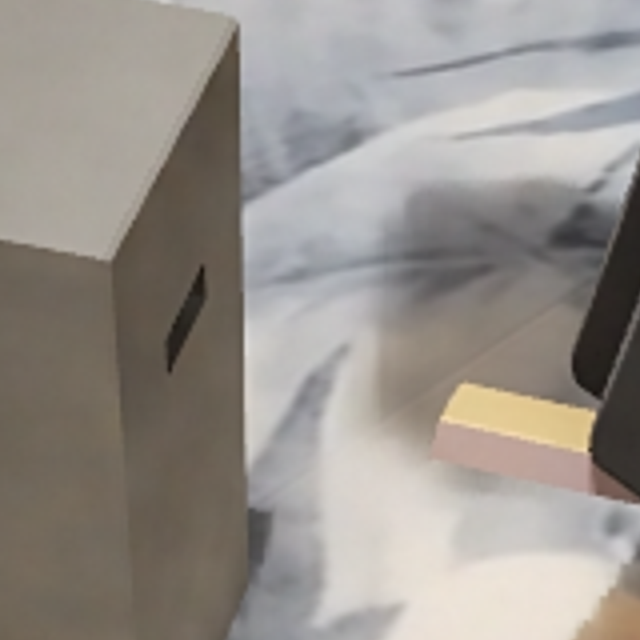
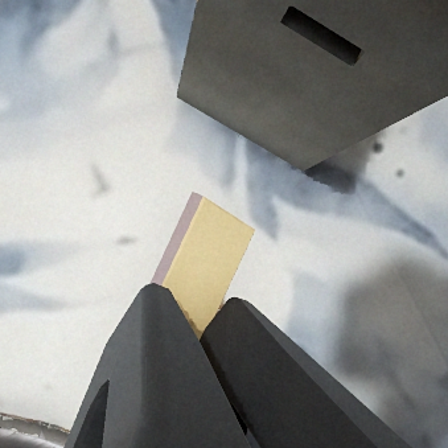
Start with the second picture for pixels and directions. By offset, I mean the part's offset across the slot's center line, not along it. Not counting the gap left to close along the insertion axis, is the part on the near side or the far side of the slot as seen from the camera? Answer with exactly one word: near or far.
far

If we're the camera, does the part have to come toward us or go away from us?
toward us

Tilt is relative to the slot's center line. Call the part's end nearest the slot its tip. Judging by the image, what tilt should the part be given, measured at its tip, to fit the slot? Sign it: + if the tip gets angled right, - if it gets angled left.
3.7°

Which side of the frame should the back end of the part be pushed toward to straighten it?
Left

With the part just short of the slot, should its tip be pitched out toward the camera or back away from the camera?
Back away from the camera

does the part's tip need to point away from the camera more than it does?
yes
